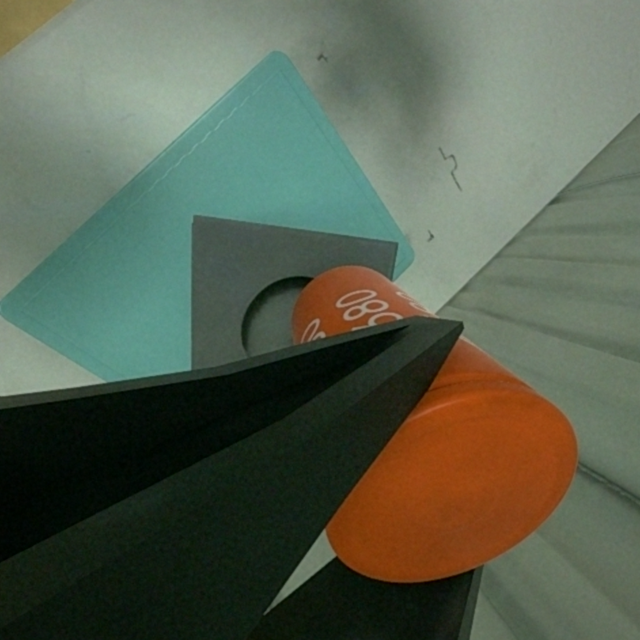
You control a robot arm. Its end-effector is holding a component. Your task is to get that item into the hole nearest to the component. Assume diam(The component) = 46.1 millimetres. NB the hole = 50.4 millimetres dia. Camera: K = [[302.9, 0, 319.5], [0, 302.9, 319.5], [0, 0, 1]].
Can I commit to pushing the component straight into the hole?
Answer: Not yet. Swing the component's back end 11° right and 7° up in the image, pivoting on its leading end. Move the component 15.5 mm left and 8.9 mm down in the image. Then push it straight in.
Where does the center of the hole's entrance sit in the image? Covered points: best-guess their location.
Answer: [298, 332]
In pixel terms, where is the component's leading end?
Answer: [347, 320]
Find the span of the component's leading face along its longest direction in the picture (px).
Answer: 113
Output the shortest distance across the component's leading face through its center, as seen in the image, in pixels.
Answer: 100
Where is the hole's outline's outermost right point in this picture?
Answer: [349, 326]
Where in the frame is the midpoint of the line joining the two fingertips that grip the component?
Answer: [453, 404]
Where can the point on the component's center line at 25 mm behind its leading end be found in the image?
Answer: [364, 350]
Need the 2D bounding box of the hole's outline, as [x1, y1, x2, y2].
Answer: [242, 277, 349, 382]
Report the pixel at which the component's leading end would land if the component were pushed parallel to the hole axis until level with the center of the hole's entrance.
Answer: [330, 310]
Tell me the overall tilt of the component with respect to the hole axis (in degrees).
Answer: 13
